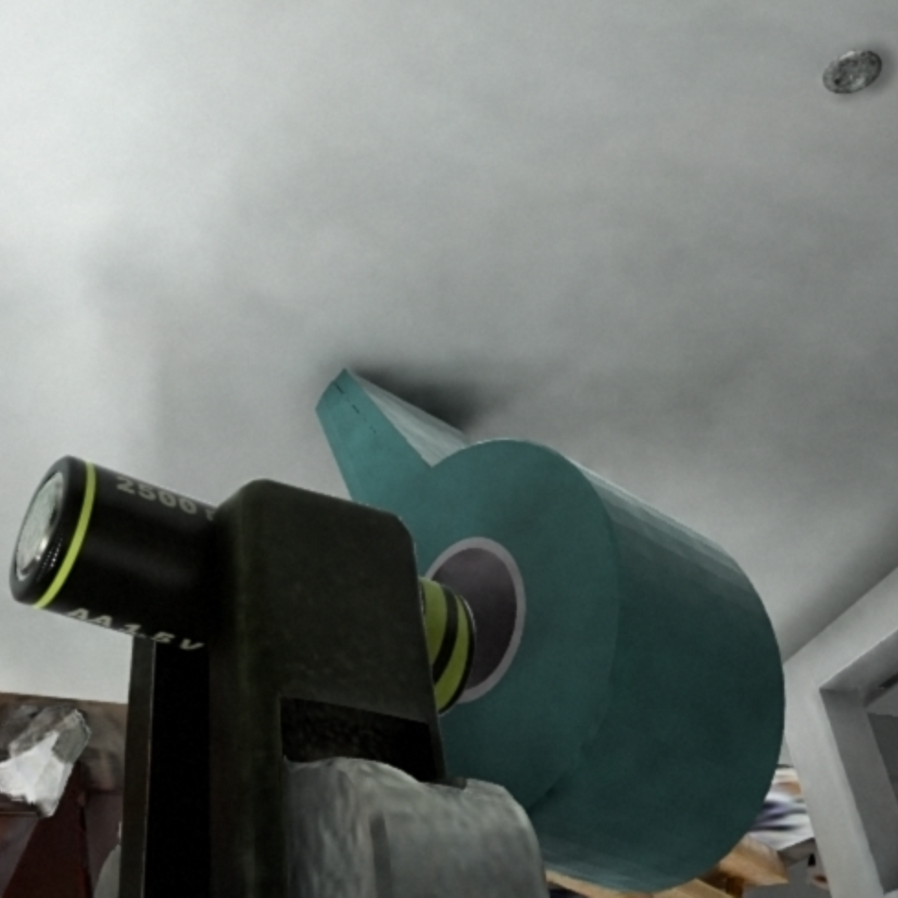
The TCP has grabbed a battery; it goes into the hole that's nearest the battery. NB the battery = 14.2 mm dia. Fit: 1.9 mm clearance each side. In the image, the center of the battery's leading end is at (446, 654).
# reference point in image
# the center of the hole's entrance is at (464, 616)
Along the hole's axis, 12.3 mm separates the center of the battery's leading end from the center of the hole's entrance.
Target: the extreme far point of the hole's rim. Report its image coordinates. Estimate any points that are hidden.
(421, 599)

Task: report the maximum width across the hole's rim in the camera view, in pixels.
145 px

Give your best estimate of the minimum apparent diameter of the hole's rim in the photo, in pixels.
97 px

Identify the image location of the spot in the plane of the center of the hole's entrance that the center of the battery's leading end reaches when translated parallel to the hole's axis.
(520, 685)

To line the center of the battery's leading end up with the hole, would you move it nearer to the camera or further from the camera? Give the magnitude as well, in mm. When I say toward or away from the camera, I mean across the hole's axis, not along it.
further, 12 mm

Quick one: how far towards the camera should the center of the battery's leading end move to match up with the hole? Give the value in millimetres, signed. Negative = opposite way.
-12

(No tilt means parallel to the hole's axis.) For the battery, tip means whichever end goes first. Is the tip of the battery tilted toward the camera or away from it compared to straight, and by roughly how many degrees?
Toward the camera, 4°

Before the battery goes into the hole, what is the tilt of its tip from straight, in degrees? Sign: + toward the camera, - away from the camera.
+4°

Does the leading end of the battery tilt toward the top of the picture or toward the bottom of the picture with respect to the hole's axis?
up

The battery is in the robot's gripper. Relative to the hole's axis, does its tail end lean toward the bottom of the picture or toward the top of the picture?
down

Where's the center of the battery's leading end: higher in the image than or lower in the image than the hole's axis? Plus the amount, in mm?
lower, 5 mm

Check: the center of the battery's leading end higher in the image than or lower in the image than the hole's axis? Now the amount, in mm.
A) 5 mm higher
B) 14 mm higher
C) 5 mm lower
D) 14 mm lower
C
